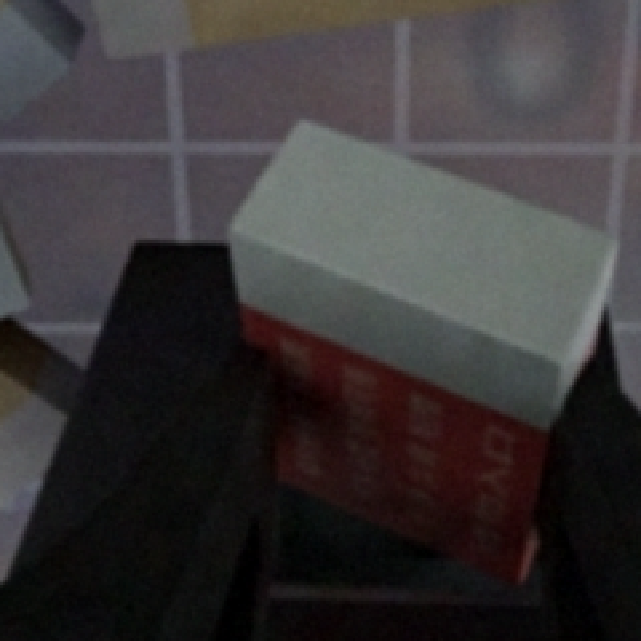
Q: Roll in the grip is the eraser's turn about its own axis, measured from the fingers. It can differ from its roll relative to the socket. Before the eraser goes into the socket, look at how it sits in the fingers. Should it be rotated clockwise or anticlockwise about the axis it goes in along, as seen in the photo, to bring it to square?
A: It should be rotated anticlockwise.

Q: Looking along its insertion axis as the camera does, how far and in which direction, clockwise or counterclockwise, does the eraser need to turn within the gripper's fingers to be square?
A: It needs to turn 25° counterclockwise in the fingers.

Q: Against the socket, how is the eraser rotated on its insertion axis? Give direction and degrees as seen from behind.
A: Clockwise 23°

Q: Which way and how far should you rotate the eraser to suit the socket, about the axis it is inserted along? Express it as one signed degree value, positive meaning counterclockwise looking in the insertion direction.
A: +23°

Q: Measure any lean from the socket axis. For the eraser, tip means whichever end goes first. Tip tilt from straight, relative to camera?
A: 23° away from the camera.

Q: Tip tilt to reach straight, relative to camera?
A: 23° toward the camera.

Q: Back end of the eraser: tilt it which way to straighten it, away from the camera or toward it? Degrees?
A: Away from the camera, 23°
